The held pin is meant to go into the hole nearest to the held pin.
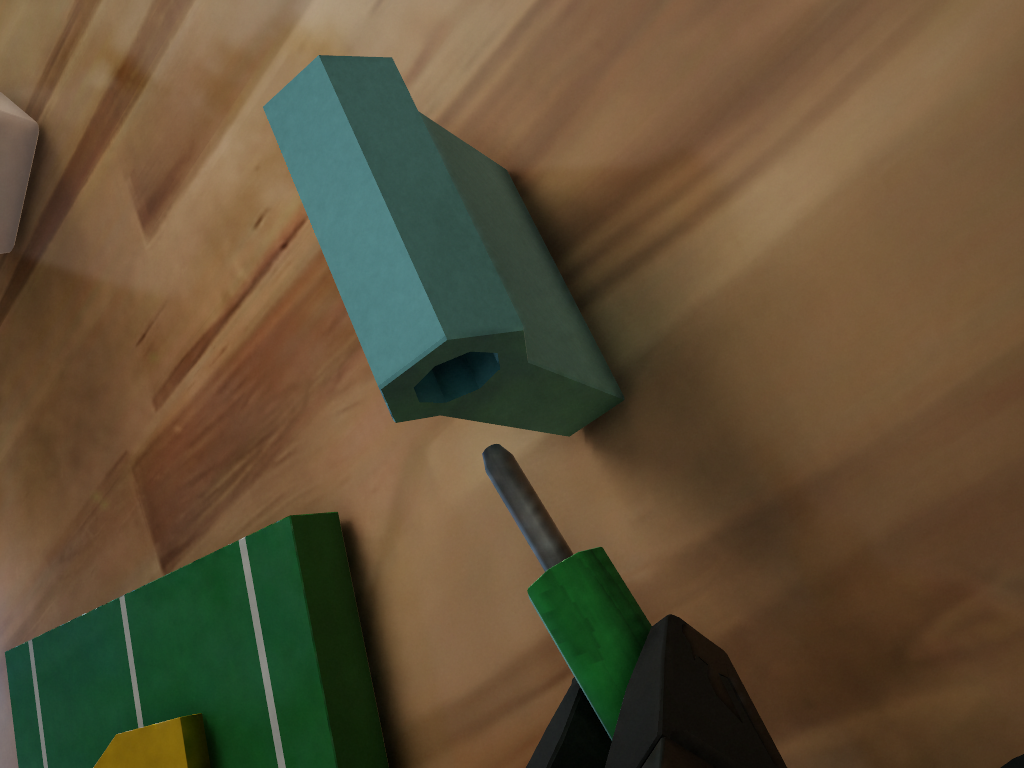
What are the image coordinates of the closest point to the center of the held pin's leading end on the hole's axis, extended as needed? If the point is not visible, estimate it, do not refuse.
(480, 427)
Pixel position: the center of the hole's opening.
(457, 377)
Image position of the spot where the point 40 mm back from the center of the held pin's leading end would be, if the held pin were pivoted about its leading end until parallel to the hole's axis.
(595, 683)
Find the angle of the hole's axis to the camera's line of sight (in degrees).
65°
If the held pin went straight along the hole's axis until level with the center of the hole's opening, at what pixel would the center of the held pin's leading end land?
(468, 401)
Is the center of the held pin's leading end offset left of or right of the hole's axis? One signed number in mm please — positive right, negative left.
0
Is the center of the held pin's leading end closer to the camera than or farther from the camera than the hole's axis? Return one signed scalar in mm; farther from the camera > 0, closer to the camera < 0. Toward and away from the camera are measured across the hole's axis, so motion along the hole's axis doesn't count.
10
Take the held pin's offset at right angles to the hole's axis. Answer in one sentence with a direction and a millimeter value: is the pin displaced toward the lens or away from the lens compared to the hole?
It is displaced 10 mm away from the lens.
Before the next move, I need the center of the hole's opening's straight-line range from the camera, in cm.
17.3 cm
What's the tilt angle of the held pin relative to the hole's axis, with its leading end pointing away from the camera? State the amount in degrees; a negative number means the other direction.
0
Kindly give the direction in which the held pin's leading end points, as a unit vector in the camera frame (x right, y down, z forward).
[-0.49, -0.78, 0.40]
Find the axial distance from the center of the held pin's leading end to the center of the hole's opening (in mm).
9 mm
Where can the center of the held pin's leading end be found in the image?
(490, 448)
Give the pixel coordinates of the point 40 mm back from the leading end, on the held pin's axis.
(623, 668)
